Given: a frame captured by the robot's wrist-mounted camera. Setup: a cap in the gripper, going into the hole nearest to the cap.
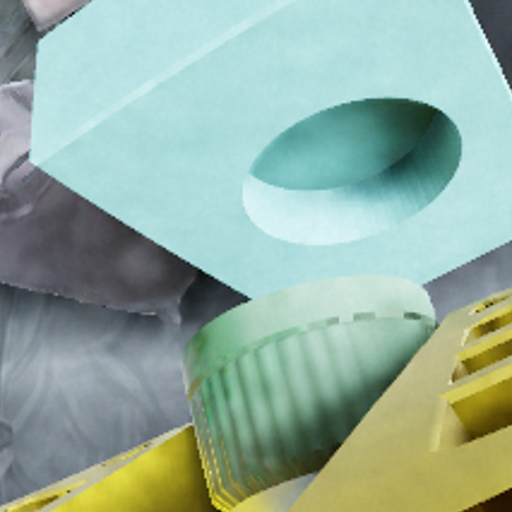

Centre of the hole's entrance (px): (355, 179)
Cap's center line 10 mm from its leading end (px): (332, 424)
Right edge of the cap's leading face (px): (429, 301)
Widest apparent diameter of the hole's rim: 227 px
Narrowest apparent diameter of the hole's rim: 134 px
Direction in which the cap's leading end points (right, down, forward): [-0.32, -0.77, 0.55]
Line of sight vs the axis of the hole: 54 degrees
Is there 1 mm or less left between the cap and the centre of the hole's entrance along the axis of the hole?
No
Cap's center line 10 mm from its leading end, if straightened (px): (330, 423)
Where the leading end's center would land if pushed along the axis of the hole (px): (267, 187)
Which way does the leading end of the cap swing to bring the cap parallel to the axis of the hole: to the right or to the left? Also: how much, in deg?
1 degree right
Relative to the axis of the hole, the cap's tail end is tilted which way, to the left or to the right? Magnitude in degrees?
1 degree right
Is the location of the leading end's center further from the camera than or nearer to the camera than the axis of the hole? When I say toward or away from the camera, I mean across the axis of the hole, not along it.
Nearer
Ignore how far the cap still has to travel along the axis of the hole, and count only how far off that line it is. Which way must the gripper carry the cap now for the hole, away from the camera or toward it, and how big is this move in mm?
Away from the camera, 4 mm.
